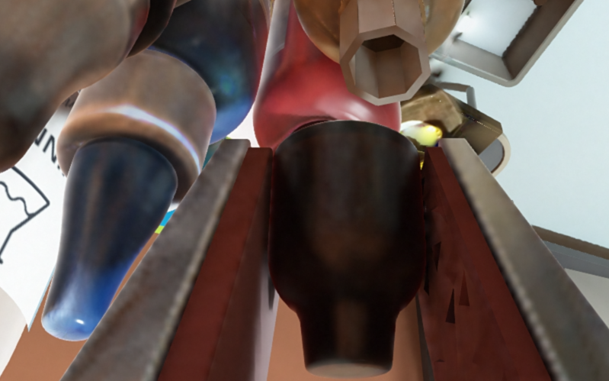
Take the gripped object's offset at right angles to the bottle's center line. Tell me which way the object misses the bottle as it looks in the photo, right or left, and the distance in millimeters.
Left, 6.3 millimeters
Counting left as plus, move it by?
-6.3 mm
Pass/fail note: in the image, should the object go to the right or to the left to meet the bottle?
To the right
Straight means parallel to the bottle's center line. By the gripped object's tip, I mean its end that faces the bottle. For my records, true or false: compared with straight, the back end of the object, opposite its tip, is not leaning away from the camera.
False
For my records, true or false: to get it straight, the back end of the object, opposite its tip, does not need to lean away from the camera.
True
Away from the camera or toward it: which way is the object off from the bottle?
toward
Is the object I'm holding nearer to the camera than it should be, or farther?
It's nearer than it should be.
